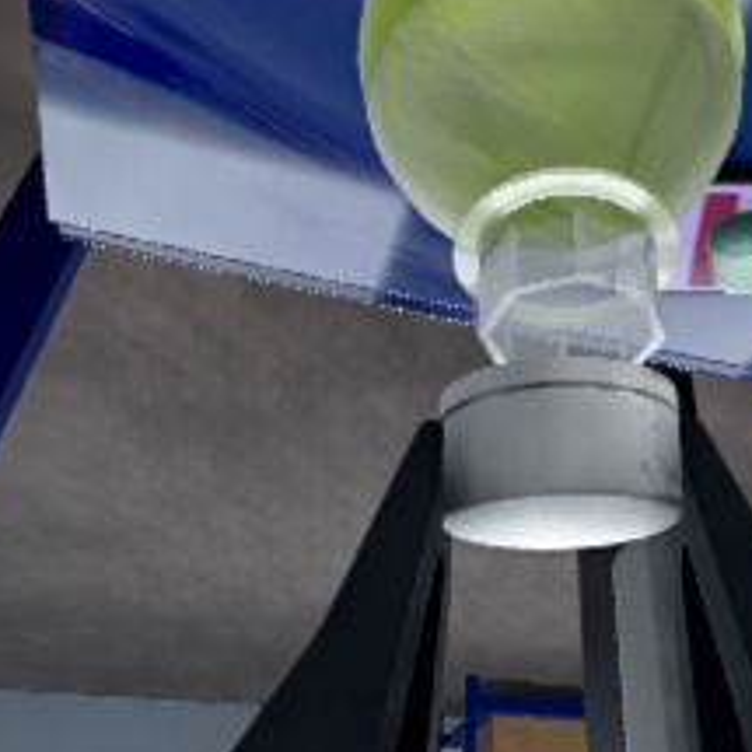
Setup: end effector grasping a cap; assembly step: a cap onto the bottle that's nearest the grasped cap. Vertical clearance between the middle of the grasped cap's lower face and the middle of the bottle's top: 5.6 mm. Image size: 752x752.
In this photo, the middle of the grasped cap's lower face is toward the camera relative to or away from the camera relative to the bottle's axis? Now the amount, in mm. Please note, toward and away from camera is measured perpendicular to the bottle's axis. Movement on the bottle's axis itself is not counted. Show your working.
Leading end at x=559, y=402, bottle at x=571, y=335
Gap along the axis ≈ 5.6 mm
Pushed straight on, it lands at x=557, y=367
Its miss has a component of 31.2 px away from the camera
Scale that way ≈ 4.53 px/mm
Offset = 31.2 / 4.53 = 6.9 mm
=> 6.9 mm away
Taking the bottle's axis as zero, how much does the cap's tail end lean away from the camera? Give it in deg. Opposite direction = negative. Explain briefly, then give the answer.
If it were straight, the cap would be seen about 56° from end-on
It's seen about 70° from end-on
Its tail end leans 70 - 56 = 14° away from the camera, so its leading end points toward the camera
=> 14
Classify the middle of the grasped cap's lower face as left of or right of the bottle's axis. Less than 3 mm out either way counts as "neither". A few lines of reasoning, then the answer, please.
Leading end at x=559, y=402, bottle at x=571, y=335
Gap along the axis ≈ 5.6 mm
Pushed straight on, it lands at x=557, y=367
Its miss has a component of 15.6 px left
Scale that way ≈ 7.48 px/mm
Offset = 15.6 / 7.48 = 2.1 mm
=> neither
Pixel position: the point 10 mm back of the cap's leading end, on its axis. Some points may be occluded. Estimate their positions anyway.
x=561, y=477
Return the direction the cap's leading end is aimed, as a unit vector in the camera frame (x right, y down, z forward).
[-0.04, -0.88, 0.48]
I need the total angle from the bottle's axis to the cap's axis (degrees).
14
